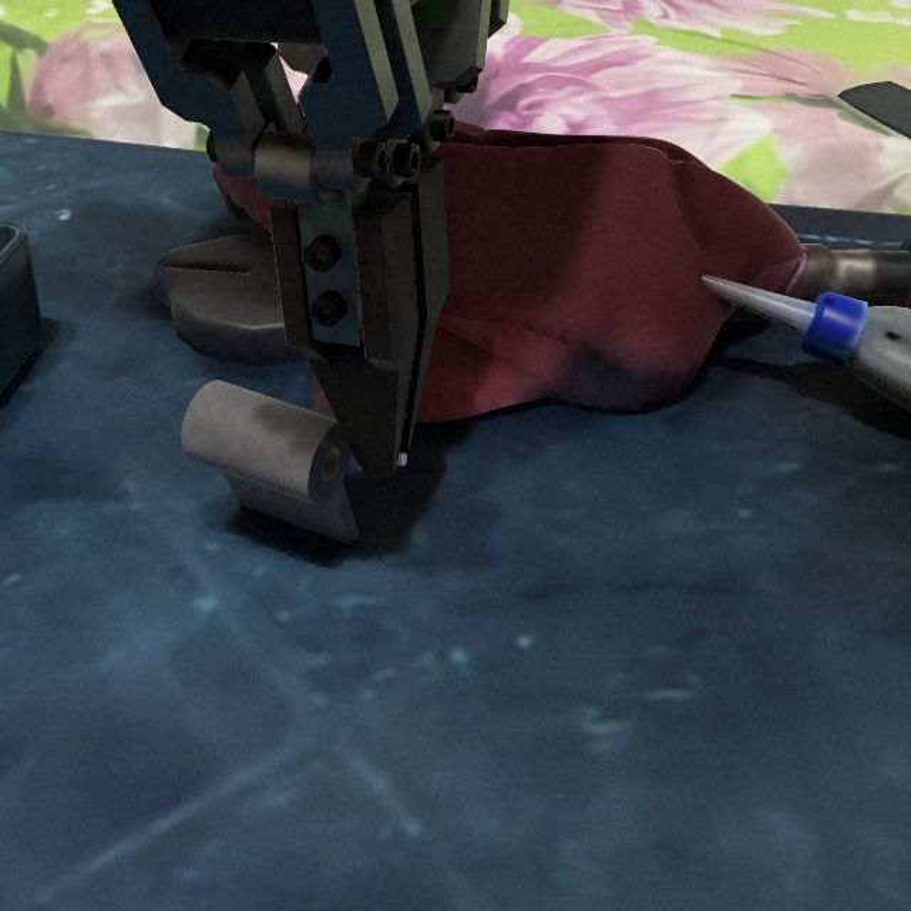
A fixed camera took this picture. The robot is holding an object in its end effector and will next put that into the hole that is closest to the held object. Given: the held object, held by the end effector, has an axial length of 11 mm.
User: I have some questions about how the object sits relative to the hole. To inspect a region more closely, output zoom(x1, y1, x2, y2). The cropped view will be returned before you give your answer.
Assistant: zoom(270, 380, 420, 530)
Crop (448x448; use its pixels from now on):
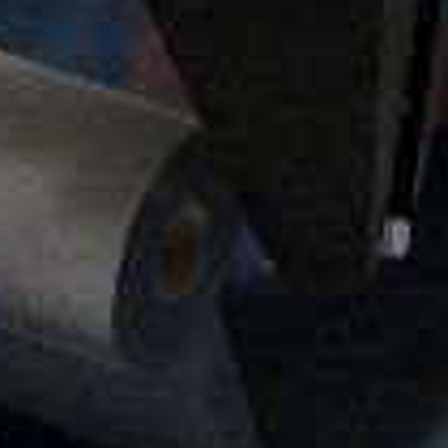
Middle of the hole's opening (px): (181, 251)
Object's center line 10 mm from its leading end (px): (392, 237)
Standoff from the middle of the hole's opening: 3.0 mm
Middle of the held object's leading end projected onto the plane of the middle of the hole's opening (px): (222, 212)
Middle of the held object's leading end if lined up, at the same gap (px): (220, 265)
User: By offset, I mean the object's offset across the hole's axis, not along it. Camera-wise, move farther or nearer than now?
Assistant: Nearer
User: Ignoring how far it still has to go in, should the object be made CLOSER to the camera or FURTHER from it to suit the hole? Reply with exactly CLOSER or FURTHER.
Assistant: CLOSER
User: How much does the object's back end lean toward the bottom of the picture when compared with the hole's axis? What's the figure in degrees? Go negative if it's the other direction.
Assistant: -12
